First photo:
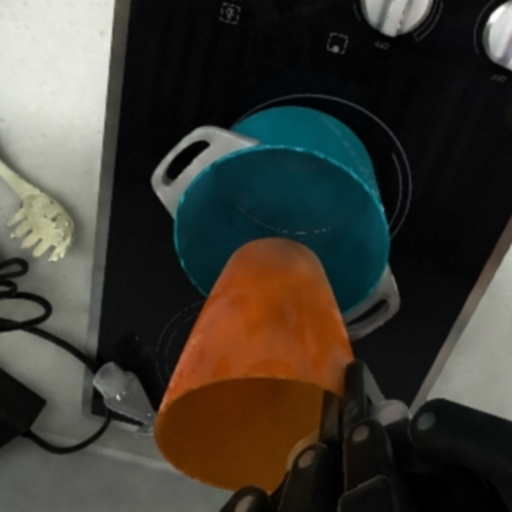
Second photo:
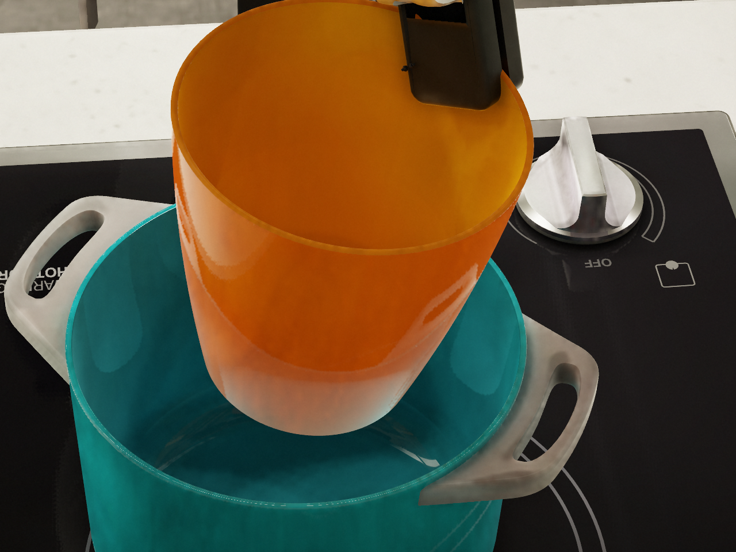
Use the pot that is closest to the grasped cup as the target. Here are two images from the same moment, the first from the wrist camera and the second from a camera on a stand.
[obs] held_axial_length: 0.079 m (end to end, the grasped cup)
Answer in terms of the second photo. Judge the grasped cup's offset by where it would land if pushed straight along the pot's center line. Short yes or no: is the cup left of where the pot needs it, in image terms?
No

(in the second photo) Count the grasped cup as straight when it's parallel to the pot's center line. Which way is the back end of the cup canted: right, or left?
It's canted right.

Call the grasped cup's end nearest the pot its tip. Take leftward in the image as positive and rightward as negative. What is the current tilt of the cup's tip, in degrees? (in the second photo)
6°

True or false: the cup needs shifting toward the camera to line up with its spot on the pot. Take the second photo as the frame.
False

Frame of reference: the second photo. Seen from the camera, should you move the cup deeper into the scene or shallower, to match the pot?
Deeper

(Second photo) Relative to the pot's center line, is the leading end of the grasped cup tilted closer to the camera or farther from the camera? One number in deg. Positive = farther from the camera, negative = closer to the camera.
5

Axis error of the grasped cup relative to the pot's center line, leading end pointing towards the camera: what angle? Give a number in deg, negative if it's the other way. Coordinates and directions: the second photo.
-5
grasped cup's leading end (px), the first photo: (275,273)
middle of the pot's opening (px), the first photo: (279,245)
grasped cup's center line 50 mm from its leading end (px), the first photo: (268,364)
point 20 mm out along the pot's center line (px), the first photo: (274,270)
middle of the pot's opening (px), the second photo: (296,330)
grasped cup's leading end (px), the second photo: (307,354)
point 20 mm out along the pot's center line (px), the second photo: (297,271)
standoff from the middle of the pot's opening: 5.7 mm
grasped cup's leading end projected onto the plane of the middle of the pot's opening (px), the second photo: (307,370)
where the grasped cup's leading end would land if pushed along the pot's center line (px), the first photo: (276,266)
